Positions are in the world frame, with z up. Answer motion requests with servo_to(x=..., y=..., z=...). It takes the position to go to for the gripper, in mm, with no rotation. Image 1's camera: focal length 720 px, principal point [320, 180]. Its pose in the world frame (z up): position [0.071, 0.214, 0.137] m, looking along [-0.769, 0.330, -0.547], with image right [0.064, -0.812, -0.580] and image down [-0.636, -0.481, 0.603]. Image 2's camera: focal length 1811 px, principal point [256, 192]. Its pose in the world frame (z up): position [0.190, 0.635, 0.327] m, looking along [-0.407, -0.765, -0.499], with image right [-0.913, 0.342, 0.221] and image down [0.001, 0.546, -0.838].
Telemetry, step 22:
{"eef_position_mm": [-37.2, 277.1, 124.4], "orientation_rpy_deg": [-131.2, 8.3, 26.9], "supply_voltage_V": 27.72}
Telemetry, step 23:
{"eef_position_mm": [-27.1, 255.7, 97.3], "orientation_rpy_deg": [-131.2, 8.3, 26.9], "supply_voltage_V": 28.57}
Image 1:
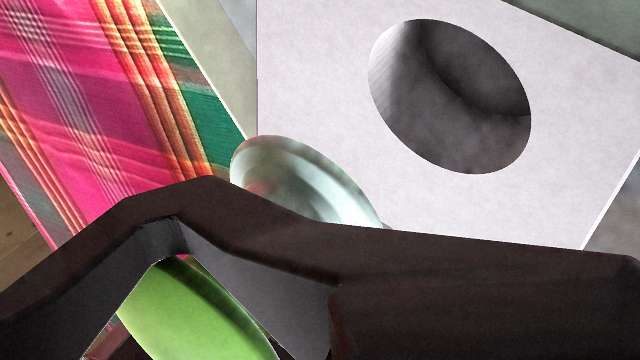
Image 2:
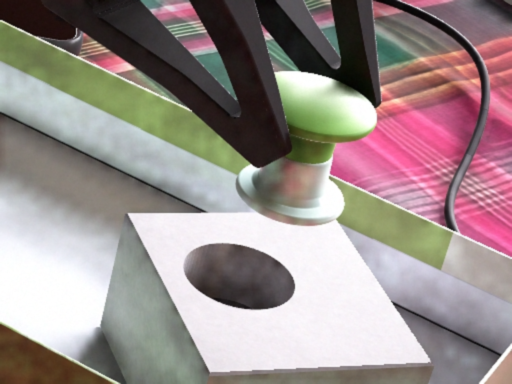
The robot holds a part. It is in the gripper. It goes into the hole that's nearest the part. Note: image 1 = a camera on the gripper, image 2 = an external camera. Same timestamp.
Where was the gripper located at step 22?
[-37.2, 277.1, 124.4]
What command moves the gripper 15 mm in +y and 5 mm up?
servo_to(x=-27.1, y=270.7, z=102.3)
